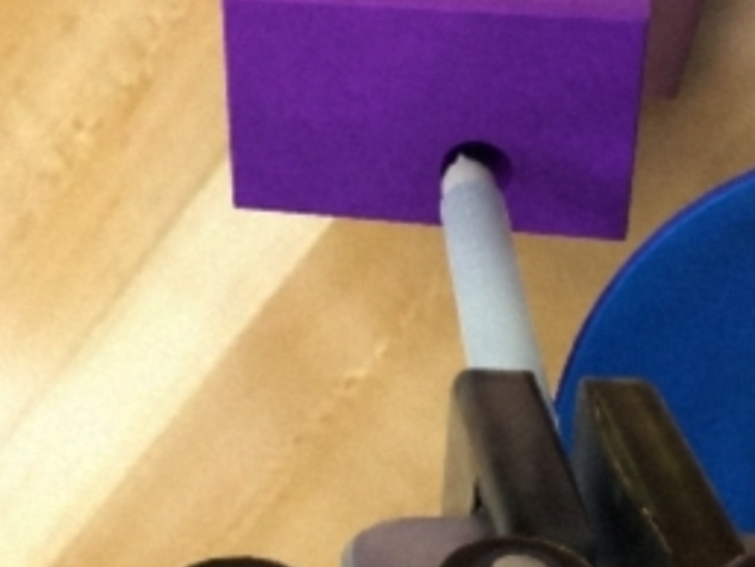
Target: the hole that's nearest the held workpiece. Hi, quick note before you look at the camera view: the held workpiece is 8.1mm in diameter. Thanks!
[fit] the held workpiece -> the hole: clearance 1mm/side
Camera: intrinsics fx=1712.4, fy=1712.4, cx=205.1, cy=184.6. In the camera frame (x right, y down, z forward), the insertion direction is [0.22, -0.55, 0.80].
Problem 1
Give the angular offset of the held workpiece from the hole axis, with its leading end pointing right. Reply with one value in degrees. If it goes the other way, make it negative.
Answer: -10

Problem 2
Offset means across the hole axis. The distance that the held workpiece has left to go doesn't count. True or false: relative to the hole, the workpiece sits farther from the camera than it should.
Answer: False

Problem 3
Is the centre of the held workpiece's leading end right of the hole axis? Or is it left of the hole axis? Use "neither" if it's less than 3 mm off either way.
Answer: neither

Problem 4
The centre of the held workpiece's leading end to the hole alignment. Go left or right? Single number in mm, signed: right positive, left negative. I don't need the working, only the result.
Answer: 2.3

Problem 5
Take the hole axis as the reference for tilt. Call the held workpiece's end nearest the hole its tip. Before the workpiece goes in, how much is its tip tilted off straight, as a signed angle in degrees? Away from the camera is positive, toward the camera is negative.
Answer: +7°

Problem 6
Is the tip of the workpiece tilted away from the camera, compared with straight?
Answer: Yes
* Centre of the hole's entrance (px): [476, 171]
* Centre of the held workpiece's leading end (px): [461, 156]
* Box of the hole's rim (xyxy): [440, 141, 513, 201]
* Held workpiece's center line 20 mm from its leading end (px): [477, 231]
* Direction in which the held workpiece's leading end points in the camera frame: [0.03, -0.48, 0.88]
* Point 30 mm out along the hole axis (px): [454, 302]
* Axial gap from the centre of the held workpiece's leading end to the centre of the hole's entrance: 6.9 mm
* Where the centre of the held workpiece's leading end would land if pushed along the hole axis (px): [466, 129]
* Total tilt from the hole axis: 12°
